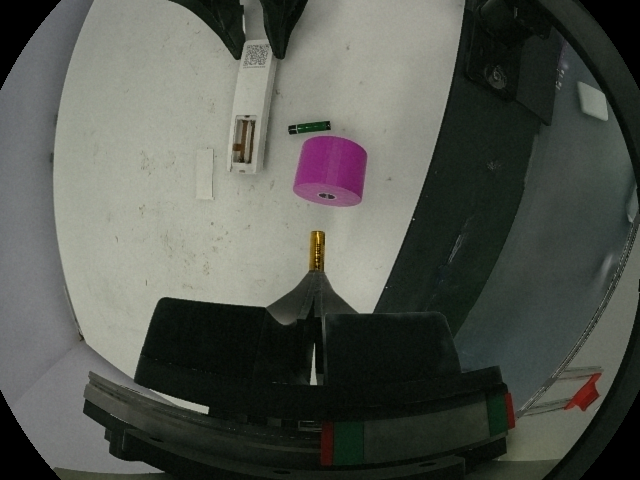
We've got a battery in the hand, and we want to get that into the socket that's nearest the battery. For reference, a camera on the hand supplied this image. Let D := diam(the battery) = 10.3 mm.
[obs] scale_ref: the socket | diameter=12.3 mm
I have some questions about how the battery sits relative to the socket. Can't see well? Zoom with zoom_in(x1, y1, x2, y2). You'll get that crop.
zoom_in(250, 150, 400, 300)
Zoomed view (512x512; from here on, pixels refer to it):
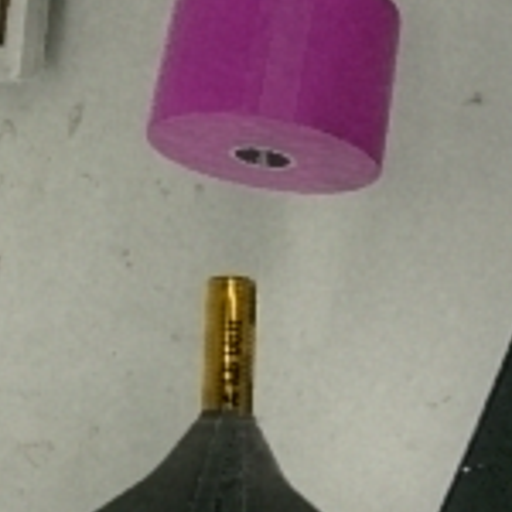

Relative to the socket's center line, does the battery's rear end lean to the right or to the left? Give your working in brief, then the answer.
Leading end at (231, 280)
20 mm back along its center line: (228, 380)
If it were straight, that would be at (214, 379)
The difference has a component of 14.0 px to the right
At about 5.1 px/mm, that's 14.0 / 5.1 = 2.7 mm
Its rear end leans asin(2.7 / 20) = 8° that way, so its leading end points to the left
Final answer: right

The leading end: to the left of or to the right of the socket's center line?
left
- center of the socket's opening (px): (262, 157)
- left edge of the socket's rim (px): (234, 152)
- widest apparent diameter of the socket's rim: 57 px
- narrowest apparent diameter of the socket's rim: 17 px
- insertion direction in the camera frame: [0.17, -0.98, 0.12]
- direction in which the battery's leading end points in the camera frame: [0.03, -0.99, 0.17]
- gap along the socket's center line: 28.9 mm
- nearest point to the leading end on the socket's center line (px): (239, 288)
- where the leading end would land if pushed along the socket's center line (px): (256, 143)
